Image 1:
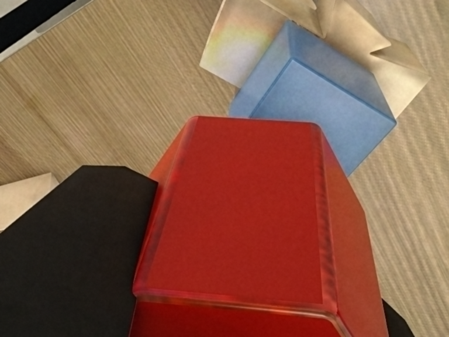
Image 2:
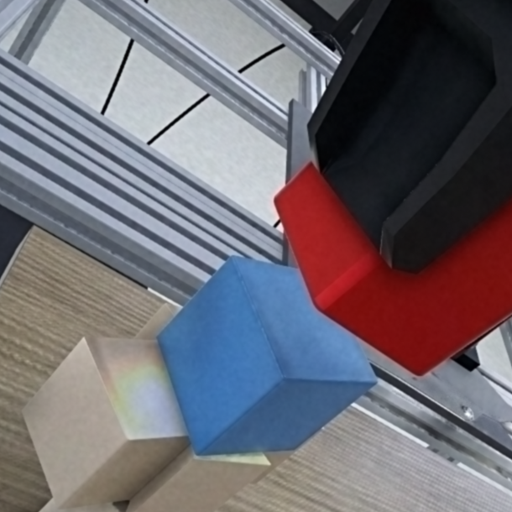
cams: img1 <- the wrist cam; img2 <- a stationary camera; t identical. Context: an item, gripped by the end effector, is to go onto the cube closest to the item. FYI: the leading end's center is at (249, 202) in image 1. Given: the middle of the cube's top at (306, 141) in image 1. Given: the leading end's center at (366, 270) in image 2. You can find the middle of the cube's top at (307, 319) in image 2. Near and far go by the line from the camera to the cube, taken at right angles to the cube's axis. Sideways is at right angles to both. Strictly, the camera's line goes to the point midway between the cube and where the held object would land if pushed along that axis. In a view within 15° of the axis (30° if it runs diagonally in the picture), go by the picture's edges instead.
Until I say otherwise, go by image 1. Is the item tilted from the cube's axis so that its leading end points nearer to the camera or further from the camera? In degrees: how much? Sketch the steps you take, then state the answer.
Leading end at (249, 202)
30 mm back along its center line: (235, 330)
If it were straight, that would be at (241, 325)
The difference has a component of 5.5 px further from the camera
At about 4.44 px/mm, that's 5.5 / 4.44 = 1.2 mm
Its back end leans asin(1.2 / 30) = 2° that way, so its leading end points nearer to the camera
Final answer: Nearer, 2°
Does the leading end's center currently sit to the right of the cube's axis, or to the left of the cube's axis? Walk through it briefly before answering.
Leading end at (249, 202), cube at (306, 141)
Gap along the axis ≈ 23.7 mm
Pushed straight on, it lands at (253, 142)
Its miss has a component of 53.1 px to the left
Scale that way ≈ 4.19 px/mm
Offset = 53.1 / 4.19 = 12.7 mm
Final answer: Left
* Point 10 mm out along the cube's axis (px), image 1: (309, 163)
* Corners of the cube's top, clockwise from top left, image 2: (230, 252), (326, 272), (381, 383), (283, 379)
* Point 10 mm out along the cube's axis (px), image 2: (338, 290)
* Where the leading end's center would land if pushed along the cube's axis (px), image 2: (285, 344)
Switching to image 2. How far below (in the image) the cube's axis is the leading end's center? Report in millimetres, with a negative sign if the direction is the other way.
0.8
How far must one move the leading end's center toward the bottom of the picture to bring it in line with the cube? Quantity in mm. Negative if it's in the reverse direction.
-0.8
